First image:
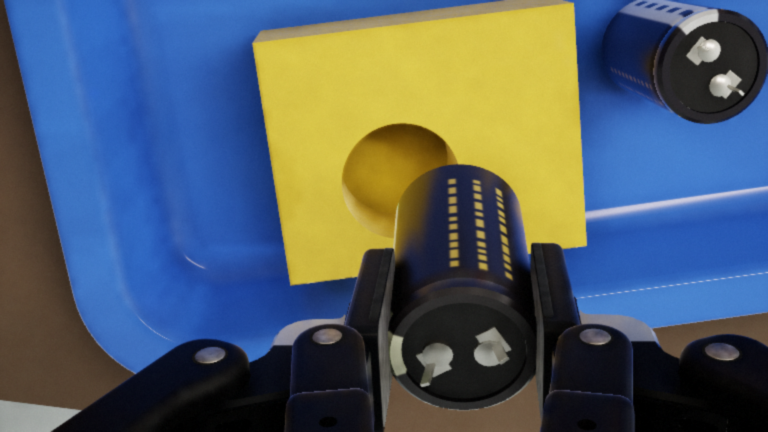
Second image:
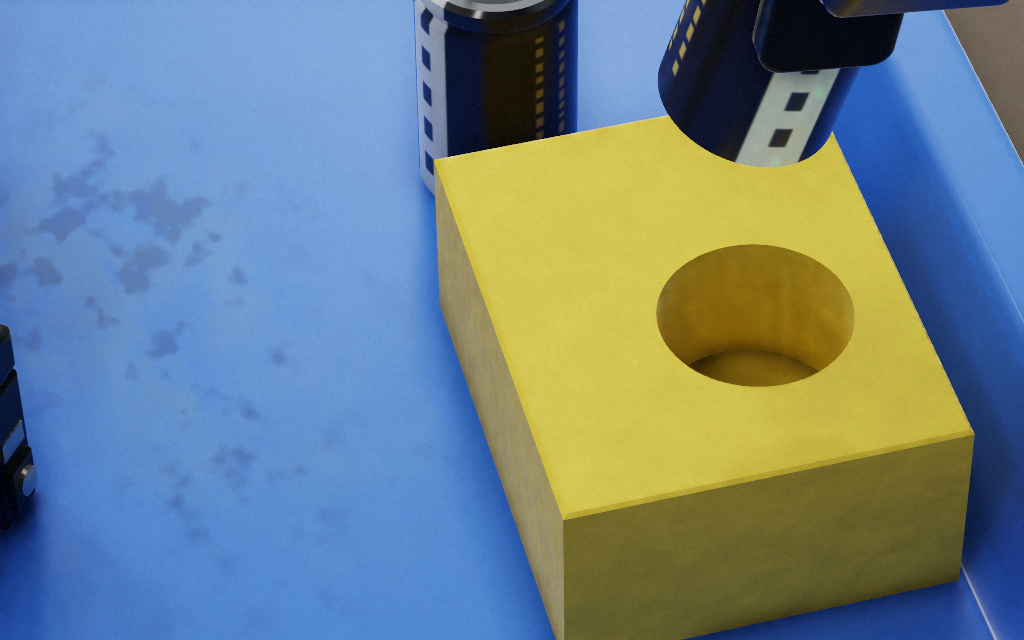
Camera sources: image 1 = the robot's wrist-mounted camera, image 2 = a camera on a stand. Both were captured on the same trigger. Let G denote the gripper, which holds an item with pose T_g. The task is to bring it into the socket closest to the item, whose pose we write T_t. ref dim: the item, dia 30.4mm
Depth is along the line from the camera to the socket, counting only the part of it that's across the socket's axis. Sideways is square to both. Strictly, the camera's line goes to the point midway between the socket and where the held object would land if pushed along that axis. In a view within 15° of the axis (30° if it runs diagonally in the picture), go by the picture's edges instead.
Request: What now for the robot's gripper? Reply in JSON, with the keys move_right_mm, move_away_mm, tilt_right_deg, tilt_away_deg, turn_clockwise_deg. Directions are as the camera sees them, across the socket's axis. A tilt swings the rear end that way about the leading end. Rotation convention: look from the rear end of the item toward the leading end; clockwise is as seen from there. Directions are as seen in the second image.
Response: {"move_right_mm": 3.3, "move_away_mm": -9.9, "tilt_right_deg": -15, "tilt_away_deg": 4, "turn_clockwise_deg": 0}
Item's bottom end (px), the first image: (458, 218)
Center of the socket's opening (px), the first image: (401, 182)
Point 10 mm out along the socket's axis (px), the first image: (404, 191)
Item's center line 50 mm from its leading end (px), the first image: (463, 348)
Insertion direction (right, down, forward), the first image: [-0.07, -0.28, 0.96]
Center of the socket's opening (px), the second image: (755, 314)
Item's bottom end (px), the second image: (744, 100)
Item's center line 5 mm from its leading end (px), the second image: (753, 80)
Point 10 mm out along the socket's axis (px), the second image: (757, 273)
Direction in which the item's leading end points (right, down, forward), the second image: [-0.24, 0.61, 0.76]
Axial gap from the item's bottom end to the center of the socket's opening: 40.4 mm
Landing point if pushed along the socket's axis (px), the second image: (738, 272)
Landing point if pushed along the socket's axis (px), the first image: (437, 177)
